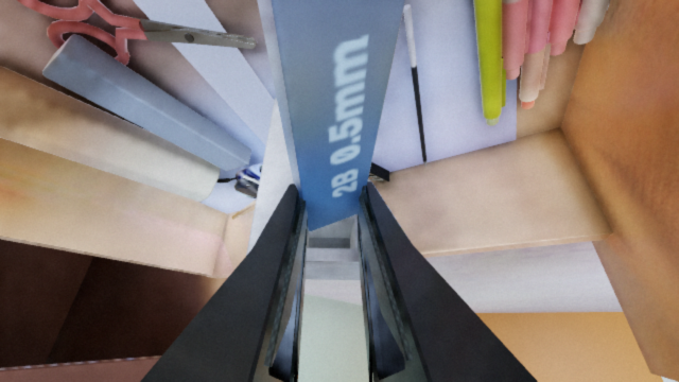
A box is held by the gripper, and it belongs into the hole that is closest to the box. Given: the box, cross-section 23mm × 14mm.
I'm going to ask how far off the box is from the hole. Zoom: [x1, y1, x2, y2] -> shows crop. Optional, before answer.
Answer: [130, 0, 450, 320]
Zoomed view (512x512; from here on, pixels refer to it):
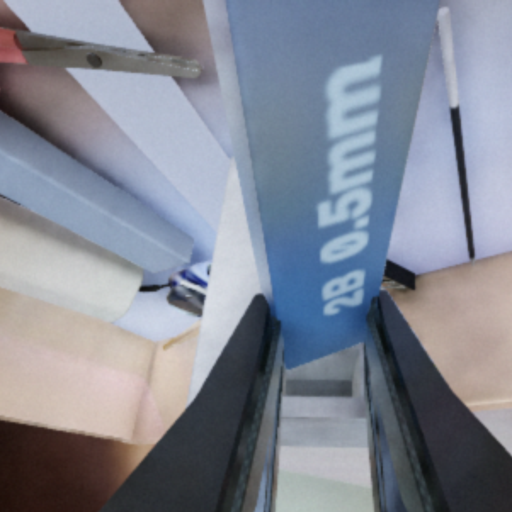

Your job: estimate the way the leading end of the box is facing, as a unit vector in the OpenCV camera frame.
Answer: [-0.03, 0.55, 0.83]

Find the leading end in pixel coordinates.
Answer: (318, 333)

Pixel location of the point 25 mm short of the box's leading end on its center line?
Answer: (318, 273)

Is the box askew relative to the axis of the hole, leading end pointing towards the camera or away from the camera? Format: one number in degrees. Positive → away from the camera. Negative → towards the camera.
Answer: -6

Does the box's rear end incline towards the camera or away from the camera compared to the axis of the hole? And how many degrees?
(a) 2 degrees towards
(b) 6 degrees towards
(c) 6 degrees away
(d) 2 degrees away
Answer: c

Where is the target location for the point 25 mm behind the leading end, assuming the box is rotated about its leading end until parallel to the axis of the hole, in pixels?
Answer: (318, 284)

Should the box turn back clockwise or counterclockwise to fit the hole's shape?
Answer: clockwise

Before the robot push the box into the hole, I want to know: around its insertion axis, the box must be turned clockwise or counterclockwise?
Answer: Clockwise

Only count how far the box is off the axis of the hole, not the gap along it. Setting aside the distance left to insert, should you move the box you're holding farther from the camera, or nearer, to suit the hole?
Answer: Nearer

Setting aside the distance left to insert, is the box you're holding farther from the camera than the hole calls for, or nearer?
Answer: Farther

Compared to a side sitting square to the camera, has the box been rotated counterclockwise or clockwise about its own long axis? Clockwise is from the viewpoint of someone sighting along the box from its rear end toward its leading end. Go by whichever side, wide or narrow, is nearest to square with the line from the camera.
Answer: counterclockwise

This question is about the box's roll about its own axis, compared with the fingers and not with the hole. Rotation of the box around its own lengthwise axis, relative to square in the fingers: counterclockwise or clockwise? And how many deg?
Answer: 22 degrees counterclockwise
